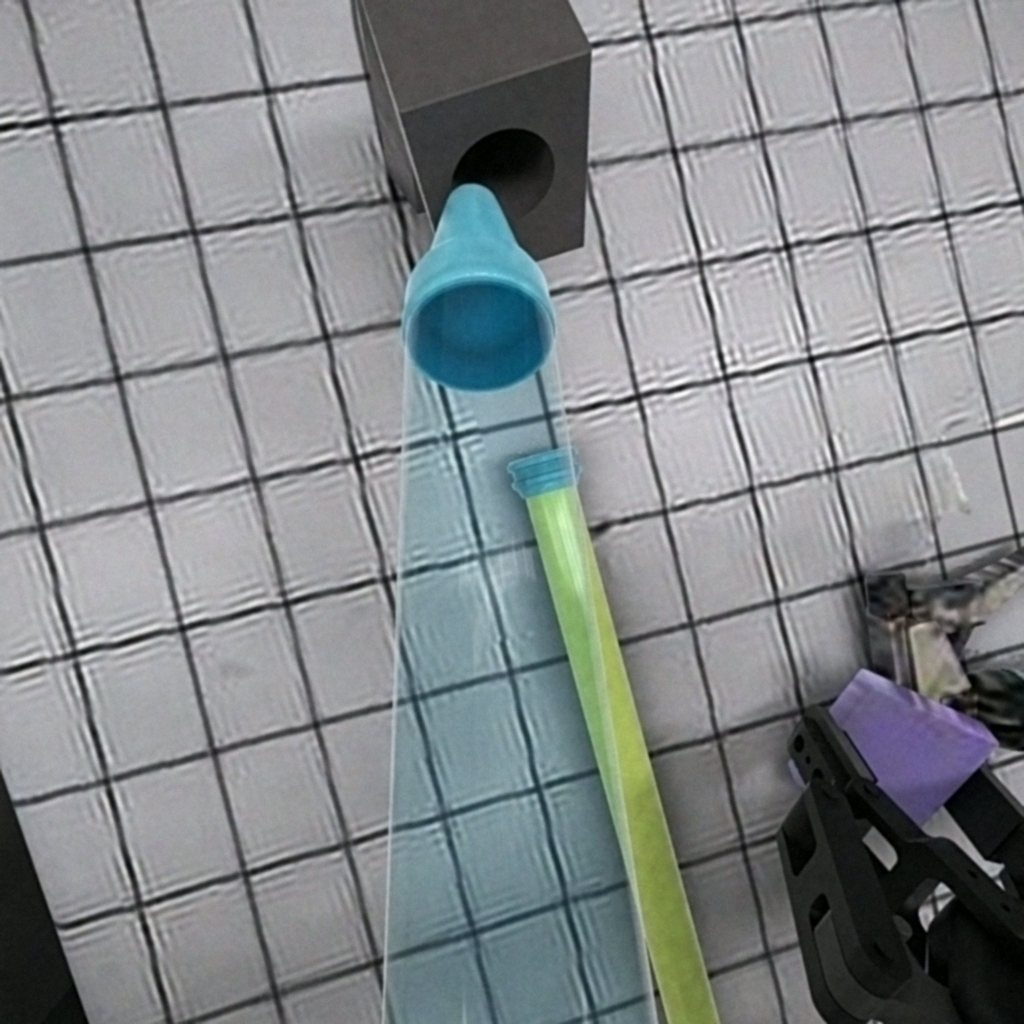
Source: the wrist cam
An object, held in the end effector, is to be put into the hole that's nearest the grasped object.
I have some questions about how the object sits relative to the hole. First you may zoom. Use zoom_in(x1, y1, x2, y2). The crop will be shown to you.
zoom_in(140, 20, 700, 580)
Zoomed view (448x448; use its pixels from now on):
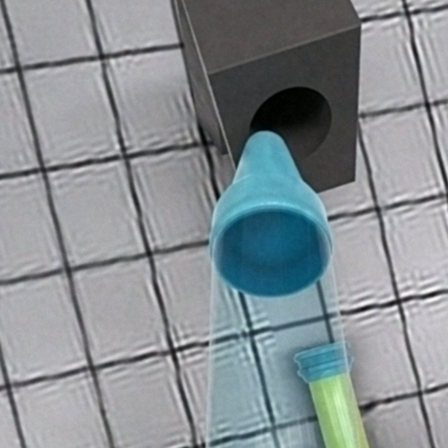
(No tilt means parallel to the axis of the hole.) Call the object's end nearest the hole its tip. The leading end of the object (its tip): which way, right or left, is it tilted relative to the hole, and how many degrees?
Right, 9°
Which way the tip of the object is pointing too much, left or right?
It points too much to the right.
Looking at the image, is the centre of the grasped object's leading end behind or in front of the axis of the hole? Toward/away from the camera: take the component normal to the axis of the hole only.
In front
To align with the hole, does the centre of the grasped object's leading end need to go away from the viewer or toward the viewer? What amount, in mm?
Away, 5.2 mm
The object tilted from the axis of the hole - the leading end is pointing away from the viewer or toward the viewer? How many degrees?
Away, 14°
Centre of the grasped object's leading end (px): (265, 149)
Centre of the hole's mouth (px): (290, 129)
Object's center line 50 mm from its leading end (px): (272, 269)
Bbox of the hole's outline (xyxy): [248, 86, 331, 165]
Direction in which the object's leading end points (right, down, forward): [-0.07, -0.87, 0.49]
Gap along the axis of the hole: 8.6 mm
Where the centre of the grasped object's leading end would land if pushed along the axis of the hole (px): (258, 129)
